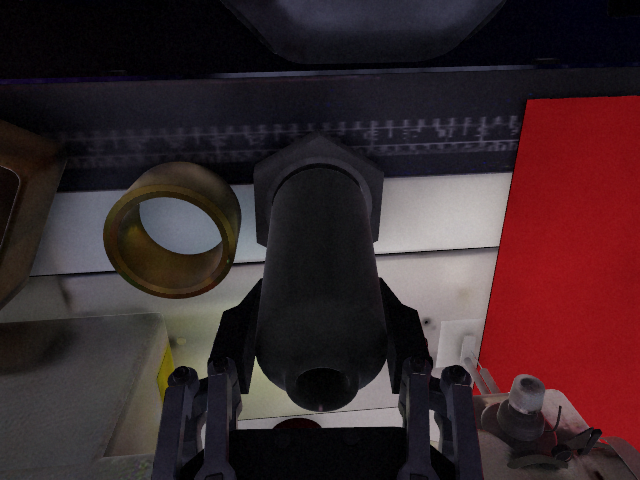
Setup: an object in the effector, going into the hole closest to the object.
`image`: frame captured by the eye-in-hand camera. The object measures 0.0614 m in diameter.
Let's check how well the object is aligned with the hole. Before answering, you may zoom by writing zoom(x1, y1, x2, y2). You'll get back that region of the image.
zoom(140, 90, 460, 410)
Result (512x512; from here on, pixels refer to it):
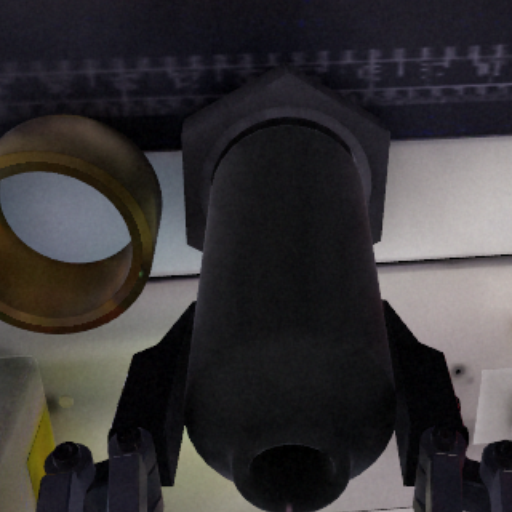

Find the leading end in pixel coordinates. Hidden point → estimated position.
[287, 195]

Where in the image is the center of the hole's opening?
[286, 190]

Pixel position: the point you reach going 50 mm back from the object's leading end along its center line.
[288, 259]

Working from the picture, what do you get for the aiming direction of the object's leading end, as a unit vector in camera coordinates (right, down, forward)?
[-0.01, -0.50, 0.87]

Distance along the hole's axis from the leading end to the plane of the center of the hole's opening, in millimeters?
3.5 mm

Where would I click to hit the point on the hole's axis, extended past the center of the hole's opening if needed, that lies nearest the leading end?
[287, 194]

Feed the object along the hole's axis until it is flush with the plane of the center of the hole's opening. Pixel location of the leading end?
[286, 191]

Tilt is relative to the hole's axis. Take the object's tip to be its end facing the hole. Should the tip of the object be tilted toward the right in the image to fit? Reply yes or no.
no

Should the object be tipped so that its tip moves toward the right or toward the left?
Its tip should move toward the left.

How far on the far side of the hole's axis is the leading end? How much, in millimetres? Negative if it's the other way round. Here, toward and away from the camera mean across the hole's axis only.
0.5

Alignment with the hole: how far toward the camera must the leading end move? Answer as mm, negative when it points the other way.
0.5

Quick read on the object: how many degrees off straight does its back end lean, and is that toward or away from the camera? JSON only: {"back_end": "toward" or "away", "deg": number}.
{"back_end": "away", "deg": 3}

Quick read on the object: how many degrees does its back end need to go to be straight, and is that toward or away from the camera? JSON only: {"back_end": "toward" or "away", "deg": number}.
{"back_end": "toward", "deg": 3}
